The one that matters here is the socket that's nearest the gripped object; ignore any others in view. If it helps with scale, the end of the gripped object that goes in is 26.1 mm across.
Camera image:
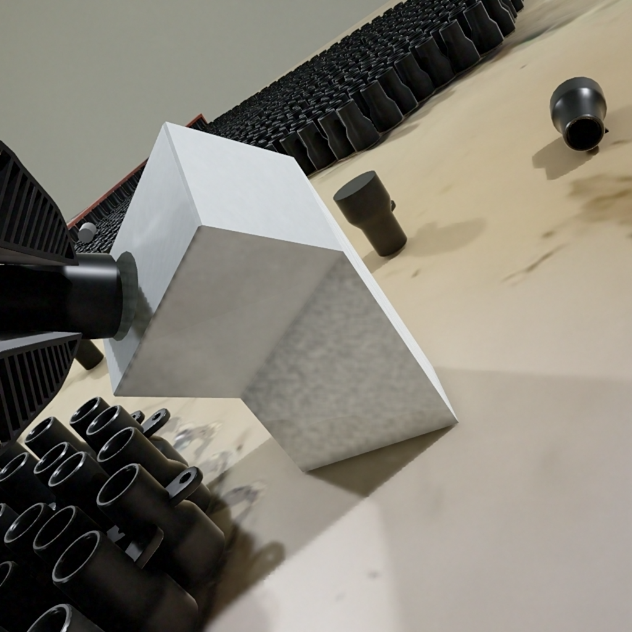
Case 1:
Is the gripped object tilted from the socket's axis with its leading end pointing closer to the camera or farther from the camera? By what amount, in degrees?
Farther, 1 degree
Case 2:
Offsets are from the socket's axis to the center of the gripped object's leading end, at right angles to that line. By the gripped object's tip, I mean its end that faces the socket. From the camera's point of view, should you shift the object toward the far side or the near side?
The near side
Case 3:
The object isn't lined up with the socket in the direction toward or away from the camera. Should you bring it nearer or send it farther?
Nearer
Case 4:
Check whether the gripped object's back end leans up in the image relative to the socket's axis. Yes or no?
No
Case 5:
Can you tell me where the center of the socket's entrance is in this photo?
[121, 296]
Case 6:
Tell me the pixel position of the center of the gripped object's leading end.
[107, 296]
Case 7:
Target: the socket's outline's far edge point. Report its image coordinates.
[107, 294]
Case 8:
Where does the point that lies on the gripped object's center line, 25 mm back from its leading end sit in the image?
[20, 298]
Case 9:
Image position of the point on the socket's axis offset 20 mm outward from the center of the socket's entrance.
[52, 288]
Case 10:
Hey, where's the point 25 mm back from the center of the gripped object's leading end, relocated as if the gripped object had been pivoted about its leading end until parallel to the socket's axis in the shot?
[20, 286]
